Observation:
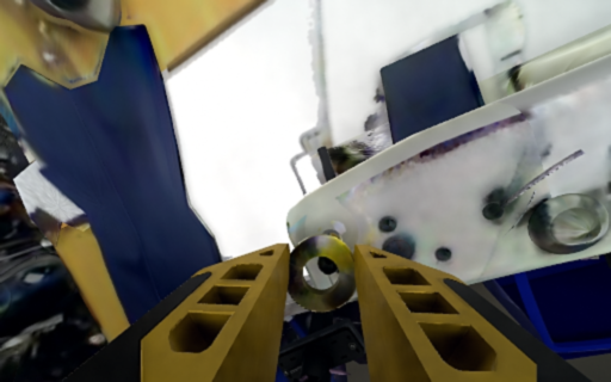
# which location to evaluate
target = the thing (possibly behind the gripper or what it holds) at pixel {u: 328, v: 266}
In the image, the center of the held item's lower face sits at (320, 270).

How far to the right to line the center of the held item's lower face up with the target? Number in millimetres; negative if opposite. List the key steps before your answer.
Leading end at (320, 270), target at (328, 266)
Gap along the axis ≈ 4.7 mm
Pushed straight on, it lands at (321, 265)
Its miss has a component of 7.1 px to the left
Scale that way ≈ 1.94 px/mm
Offset = 7.1 / 1.94 = 3.7 mm
Final answer: 3.7
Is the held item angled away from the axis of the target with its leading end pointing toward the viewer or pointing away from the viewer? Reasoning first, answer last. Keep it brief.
If it were straight, the held item would be seen about 33° from end-on
It's seen about 22° from end-on
Its tail end leans 33 - 22 = 11° toward the viewer, so its leading end points away from the viewer
Final answer: away
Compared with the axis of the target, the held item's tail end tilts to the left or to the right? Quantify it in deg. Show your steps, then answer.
Leading end at (320, 270)
10 mm back along its center line: (319, 279)
If it were straight, that would be at (317, 283)
The difference has a component of 1.5 px to the right
At about 2.26 px/mm, that's 1.5 / 2.26 = 0.7 mm
Its tail end leans asin(0.7 / 10) = 4° that way, so its leading end points to the left
Final answer: right, 4 degrees
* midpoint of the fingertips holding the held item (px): (321, 252)
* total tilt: 12 degrees
